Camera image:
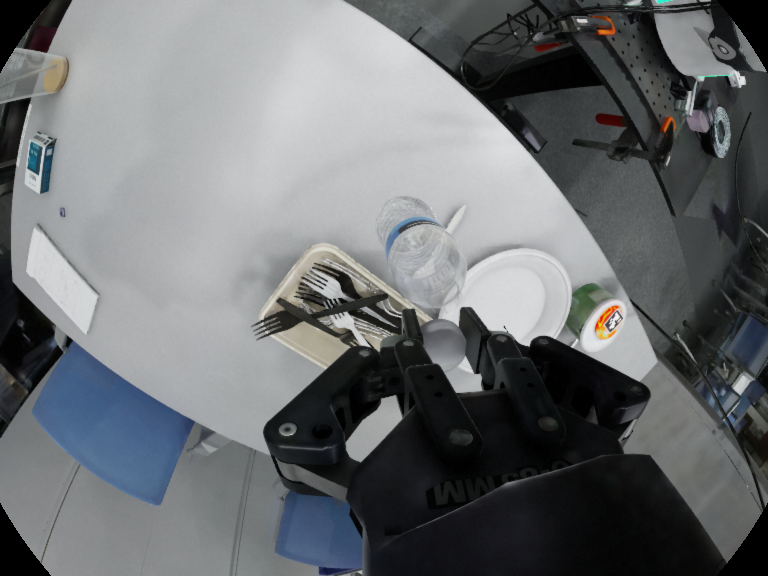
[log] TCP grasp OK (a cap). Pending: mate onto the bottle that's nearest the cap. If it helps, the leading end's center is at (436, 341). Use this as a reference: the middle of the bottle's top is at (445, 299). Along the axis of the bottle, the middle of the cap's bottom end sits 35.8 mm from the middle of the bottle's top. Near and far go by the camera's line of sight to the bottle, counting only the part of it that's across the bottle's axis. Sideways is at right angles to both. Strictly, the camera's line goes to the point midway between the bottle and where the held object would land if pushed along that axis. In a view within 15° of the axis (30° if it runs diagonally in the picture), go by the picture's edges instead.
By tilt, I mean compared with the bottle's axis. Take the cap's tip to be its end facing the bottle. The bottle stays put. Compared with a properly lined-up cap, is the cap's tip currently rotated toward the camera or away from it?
The tip is rotated 7° away from the camera.
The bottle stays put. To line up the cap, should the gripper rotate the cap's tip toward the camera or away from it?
Rotate the tip 7° toward the camera.
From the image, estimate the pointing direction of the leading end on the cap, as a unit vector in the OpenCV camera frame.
[-0.05, -0.36, 0.93]
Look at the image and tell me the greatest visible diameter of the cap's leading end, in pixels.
52 px
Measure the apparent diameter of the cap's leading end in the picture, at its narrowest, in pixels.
43 px
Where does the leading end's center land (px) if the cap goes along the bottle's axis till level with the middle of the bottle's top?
(424, 308)
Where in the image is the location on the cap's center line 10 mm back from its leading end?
(440, 350)
